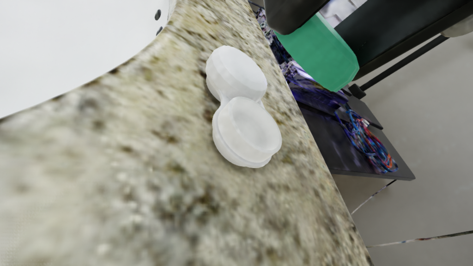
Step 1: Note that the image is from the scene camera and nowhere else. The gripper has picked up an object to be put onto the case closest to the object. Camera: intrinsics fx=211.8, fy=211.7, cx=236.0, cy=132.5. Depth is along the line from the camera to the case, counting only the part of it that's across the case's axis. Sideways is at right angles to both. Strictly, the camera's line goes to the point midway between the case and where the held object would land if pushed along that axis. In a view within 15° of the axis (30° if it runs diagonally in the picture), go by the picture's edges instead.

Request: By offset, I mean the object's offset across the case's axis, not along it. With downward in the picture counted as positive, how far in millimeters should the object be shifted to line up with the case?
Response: +5.8 mm
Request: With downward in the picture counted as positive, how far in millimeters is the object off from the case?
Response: -5.8 mm
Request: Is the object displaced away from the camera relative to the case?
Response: Yes
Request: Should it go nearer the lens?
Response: Yes
